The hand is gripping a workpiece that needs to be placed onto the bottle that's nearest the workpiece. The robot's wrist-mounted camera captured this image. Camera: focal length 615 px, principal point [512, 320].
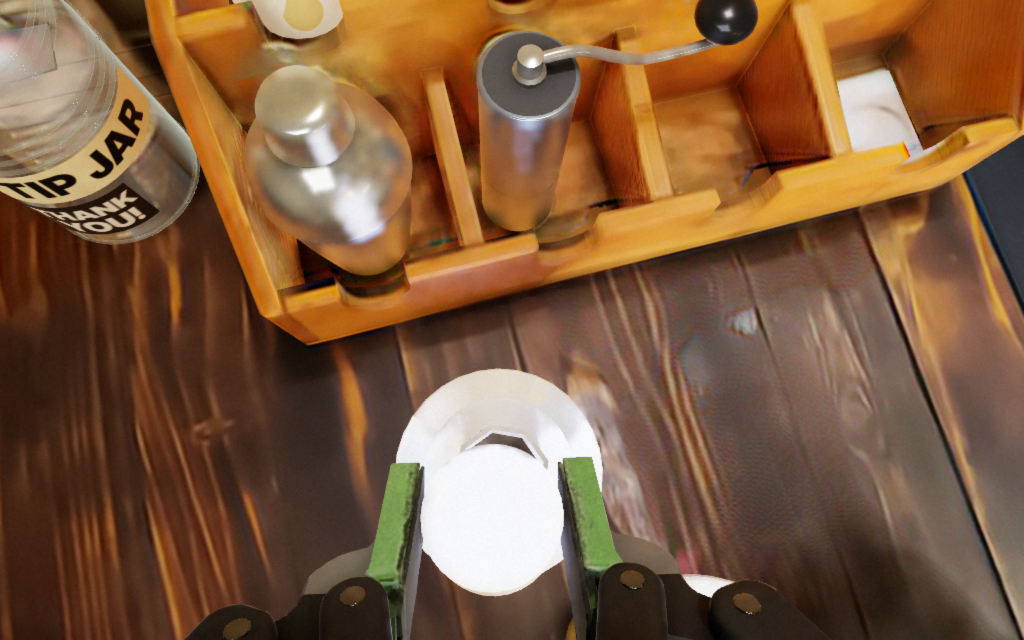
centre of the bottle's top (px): [501, 472]
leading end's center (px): [494, 526]
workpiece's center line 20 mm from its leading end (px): [492, 513]
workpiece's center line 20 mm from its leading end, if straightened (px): [494, 533]
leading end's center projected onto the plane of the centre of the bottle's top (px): [493, 521]
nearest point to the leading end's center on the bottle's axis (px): [502, 472]
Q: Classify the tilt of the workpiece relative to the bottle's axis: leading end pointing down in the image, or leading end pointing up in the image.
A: down
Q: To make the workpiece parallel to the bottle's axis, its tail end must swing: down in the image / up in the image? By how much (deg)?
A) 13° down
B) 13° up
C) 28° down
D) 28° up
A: A
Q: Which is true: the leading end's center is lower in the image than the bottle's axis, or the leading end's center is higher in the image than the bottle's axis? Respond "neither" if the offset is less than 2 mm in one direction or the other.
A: lower
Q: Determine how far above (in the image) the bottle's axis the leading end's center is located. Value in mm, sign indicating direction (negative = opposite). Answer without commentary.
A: -13
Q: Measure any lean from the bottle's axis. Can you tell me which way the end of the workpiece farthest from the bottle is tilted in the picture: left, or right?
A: Left
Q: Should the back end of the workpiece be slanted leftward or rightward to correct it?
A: It should be slanted rightward.
